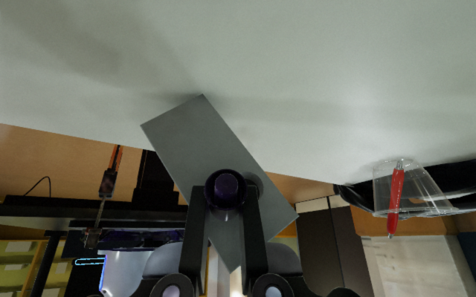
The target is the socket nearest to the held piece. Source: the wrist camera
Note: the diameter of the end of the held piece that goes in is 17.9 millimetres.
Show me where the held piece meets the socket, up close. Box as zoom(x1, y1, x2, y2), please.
zoom(150, 110, 320, 280)
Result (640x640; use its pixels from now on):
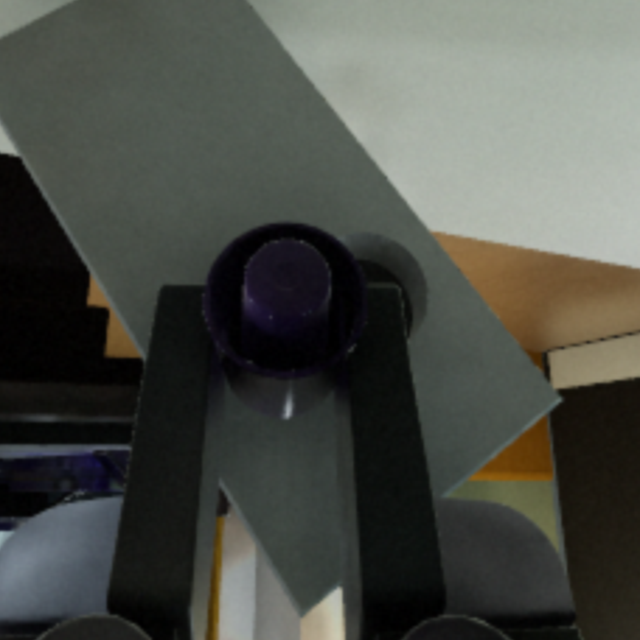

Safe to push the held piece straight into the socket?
Not yet. Tilt the held piece's tail end 8° toward the bottom of the picture, pivoting on its leading end. Move the held piece 14 mm right and 15 mm toward the top of the picture. Then push it straight in.
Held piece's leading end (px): [283, 358]
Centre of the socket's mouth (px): [365, 292]
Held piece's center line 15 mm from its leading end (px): [285, 321]
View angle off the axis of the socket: 15°
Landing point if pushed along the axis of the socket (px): [282, 381]
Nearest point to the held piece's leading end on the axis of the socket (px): [382, 253]
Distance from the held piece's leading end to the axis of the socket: 21 mm
